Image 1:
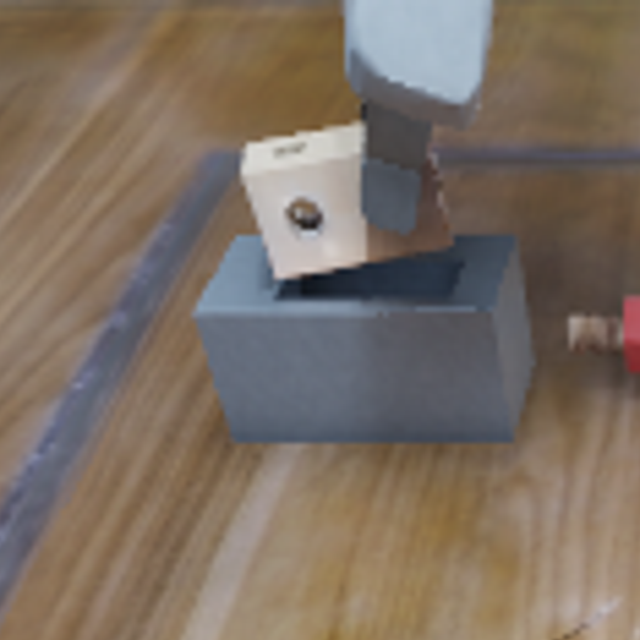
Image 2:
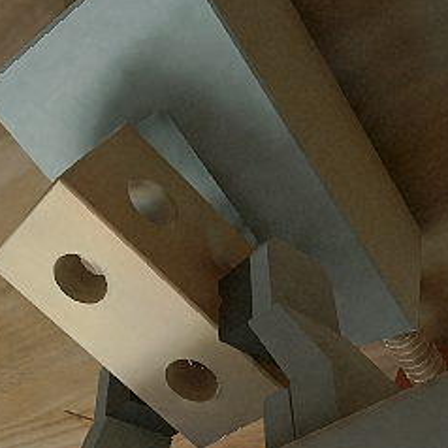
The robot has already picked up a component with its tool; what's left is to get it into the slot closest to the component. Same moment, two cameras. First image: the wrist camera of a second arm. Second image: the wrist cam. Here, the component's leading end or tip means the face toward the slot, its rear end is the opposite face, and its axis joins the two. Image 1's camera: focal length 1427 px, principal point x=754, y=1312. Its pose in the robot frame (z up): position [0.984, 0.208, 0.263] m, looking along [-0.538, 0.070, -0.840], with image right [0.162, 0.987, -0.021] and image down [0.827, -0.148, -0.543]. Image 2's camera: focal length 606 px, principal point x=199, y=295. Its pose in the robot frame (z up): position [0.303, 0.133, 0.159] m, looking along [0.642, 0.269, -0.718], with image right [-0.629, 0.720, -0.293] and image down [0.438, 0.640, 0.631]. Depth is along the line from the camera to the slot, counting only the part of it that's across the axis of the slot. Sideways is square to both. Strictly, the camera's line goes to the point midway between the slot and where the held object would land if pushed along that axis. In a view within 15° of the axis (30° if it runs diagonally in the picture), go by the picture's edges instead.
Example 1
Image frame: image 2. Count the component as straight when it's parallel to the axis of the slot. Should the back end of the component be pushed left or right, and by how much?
Right, 3°
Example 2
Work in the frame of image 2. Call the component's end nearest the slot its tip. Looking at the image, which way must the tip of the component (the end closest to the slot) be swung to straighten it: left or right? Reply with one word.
left
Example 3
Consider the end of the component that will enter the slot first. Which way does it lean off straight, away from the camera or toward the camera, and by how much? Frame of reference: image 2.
Away from the camera, 4°
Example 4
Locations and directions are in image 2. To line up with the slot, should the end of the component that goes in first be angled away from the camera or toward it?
toward
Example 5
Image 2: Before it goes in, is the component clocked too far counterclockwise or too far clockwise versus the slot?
counterclockwise
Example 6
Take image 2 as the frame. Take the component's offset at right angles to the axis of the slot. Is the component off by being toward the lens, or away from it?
Toward the lens, 2.2 mm.
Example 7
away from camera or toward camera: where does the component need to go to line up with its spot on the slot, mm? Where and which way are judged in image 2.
away from camera, 2.2 mm
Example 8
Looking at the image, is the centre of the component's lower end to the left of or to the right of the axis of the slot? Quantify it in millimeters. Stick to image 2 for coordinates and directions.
0.3 mm right
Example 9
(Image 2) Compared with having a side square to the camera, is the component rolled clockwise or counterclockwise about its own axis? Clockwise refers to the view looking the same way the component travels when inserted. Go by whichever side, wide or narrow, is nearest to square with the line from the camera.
clockwise
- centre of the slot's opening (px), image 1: x=370, y=279
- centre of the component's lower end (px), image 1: x=363, y=249
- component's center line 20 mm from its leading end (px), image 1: x=344, y=178
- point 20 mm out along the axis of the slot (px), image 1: x=356, y=211
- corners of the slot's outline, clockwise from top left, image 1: x=293, y=260, x=464, y=259, x=450, y=298, x=274, y=299
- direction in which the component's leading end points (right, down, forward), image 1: [0.10, 0.58, 0.81]
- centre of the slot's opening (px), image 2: x=192, y=240
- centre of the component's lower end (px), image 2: x=186, y=254
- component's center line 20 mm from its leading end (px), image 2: x=155, y=302
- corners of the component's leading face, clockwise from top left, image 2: x=127, y=118, x=320, y=312, x=234, y=365, x=58, y=199
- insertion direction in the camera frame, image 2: [0.29, -0.63, 0.72]
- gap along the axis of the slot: 8.2 mm
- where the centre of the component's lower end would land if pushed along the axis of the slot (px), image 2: x=197, y=235
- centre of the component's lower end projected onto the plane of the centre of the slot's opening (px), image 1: x=369, y=276
